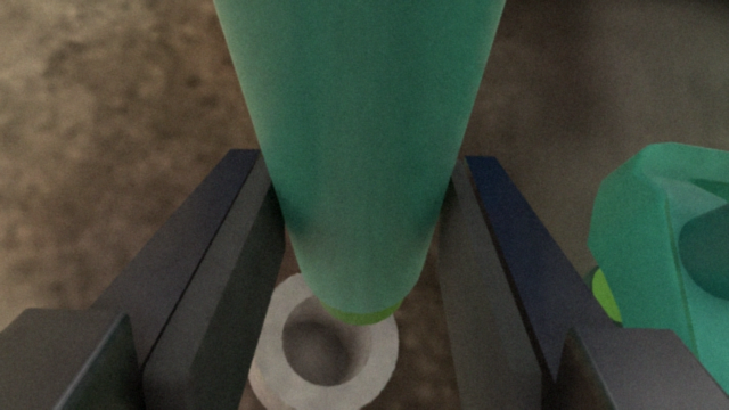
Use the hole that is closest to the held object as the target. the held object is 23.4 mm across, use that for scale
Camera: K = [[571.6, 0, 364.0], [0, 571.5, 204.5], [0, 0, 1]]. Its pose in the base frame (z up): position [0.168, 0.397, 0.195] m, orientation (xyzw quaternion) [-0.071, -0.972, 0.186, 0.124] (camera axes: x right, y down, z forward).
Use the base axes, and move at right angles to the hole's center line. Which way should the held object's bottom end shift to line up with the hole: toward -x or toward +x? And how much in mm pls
2.8 mm +x

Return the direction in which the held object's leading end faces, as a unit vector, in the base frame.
[-0.20, 0.06, -0.98]

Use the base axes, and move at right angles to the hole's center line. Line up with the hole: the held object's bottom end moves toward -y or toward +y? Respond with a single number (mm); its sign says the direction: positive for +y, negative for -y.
+6.2

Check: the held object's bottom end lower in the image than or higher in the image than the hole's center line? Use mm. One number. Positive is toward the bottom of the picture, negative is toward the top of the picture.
-6.6

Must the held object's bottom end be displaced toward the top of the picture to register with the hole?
no

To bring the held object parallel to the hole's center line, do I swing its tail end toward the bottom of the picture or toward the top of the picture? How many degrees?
1 degree down

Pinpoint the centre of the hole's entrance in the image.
(328, 338)

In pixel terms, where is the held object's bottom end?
(361, 280)

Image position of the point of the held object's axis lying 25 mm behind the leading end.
(361, 238)

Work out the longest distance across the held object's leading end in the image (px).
93

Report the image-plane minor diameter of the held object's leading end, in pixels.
89

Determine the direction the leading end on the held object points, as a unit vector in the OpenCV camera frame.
[0.00, 0.41, 0.91]

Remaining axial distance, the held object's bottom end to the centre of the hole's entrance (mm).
Hard to tell from nearly end-on: probably 33 to 49 mm. A look from the side would settle it.

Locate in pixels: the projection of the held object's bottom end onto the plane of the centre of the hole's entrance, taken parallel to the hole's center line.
(334, 313)

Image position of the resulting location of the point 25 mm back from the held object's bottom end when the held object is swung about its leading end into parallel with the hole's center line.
(391, 243)

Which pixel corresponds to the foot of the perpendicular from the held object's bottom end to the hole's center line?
(354, 310)
